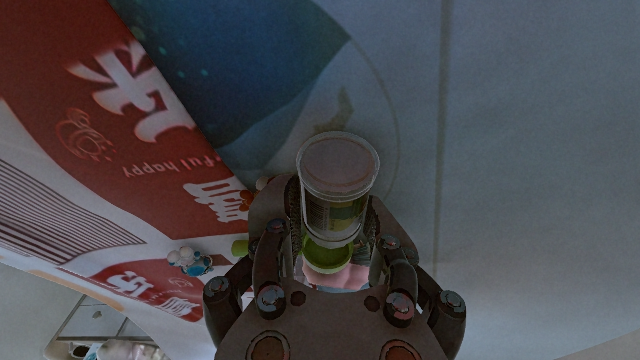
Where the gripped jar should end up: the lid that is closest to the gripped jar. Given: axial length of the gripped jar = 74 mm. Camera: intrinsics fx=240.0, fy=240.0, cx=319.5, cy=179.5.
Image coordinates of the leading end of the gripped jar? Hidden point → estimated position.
(331, 225)
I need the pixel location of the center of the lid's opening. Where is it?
(327, 243)
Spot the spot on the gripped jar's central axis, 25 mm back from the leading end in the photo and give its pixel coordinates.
(332, 207)
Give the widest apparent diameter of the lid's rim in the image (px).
47 px
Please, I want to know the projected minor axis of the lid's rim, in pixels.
42 px
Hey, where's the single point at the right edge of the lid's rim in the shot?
(350, 246)
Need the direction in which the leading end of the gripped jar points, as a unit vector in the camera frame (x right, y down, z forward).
[-0.01, 0.61, 0.79]
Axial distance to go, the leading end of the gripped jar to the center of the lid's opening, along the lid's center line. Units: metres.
0.0239 m
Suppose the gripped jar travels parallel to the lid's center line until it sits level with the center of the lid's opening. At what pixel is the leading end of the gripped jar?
(329, 241)
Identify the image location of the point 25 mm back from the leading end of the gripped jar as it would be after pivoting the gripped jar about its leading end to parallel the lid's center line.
(333, 204)
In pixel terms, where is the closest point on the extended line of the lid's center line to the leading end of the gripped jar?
(328, 227)
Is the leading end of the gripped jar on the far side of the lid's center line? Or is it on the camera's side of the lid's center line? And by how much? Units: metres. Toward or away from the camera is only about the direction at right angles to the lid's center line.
far side, 0.0023 m
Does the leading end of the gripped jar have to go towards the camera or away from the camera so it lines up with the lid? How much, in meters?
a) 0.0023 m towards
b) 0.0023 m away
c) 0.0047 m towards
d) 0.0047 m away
a
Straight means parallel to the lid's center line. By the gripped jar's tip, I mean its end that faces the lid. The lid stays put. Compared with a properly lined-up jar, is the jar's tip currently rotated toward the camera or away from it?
The tip is rotated 6° away from the camera.
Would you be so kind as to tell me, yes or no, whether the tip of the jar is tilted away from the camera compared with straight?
Yes
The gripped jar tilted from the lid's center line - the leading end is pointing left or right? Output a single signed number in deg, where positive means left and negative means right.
0
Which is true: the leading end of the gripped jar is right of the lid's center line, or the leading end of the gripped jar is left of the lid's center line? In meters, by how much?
right, 0.0018 m
